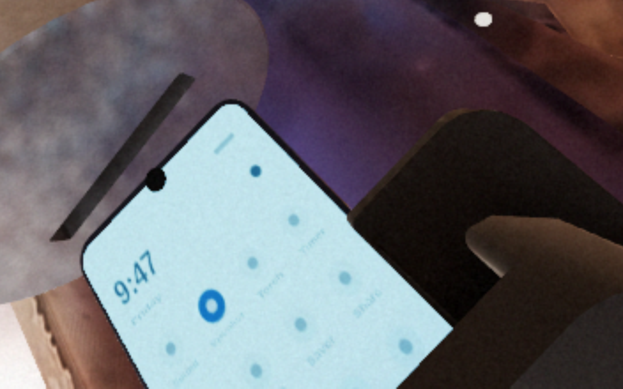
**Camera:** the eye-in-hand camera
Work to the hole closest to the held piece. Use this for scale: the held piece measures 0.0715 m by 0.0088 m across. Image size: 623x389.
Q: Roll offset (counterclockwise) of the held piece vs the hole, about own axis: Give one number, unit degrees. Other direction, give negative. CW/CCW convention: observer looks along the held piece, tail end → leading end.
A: -8

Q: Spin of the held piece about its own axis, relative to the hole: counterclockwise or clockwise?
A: Clockwise

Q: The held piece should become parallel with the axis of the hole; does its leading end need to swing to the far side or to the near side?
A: Far side

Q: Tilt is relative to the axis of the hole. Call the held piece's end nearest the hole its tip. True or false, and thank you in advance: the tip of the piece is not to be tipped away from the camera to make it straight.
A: False

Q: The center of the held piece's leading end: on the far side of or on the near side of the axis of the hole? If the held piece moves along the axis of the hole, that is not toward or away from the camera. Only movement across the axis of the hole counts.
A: Near side

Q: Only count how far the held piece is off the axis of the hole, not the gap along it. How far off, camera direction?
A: 2.2 mm too close to the camera.

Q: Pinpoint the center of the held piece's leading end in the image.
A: (156, 172)

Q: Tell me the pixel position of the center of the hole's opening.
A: (122, 160)

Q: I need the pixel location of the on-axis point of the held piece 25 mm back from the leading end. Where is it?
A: (204, 237)

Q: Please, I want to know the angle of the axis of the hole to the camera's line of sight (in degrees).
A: 59

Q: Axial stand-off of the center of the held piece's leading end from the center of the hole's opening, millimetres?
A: 12.3 mm

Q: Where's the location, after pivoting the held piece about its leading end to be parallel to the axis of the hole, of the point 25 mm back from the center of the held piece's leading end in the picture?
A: (203, 235)

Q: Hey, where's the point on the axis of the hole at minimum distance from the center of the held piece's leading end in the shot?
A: (141, 187)

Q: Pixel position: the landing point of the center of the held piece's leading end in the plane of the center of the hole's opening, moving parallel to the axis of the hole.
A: (135, 145)
